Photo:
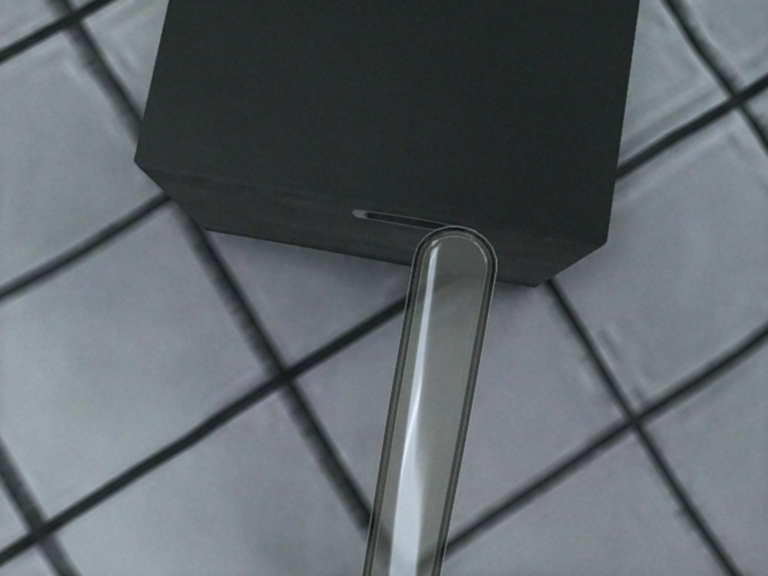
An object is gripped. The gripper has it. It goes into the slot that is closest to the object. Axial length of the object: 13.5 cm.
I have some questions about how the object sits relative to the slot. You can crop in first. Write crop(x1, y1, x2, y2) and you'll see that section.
crop(240, 120, 660, 540)
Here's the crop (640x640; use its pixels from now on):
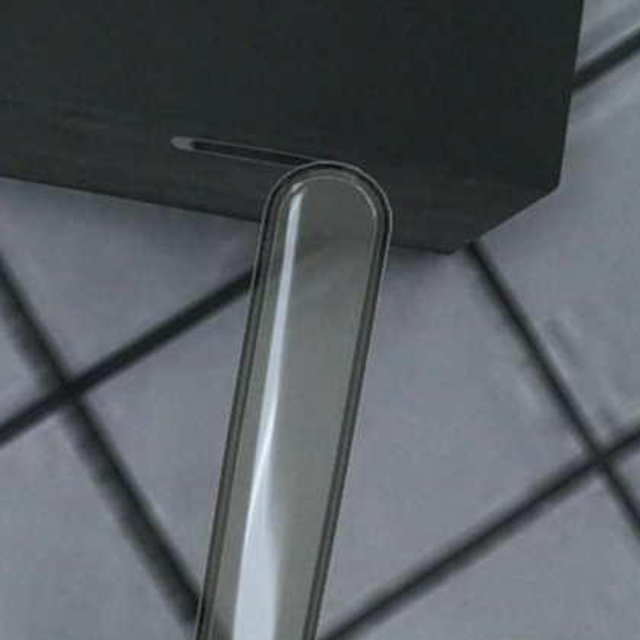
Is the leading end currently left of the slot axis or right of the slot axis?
Right
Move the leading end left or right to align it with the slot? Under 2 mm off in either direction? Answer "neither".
Left
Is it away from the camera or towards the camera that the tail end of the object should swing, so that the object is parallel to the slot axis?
Towards
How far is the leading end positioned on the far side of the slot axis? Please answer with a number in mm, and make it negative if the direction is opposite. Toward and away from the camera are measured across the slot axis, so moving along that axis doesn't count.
-3.8
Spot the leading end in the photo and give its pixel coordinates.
(337, 162)
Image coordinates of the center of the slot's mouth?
(266, 156)
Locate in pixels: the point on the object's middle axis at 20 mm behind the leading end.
(296, 401)
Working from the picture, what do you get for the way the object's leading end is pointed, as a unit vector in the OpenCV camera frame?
[0.16, -0.98, -0.06]
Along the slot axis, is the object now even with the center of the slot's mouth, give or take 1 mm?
Yes
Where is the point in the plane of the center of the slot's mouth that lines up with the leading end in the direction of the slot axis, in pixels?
(338, 157)
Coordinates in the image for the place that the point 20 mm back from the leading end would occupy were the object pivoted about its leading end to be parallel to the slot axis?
(298, 405)
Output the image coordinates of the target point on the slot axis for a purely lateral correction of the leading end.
(265, 161)
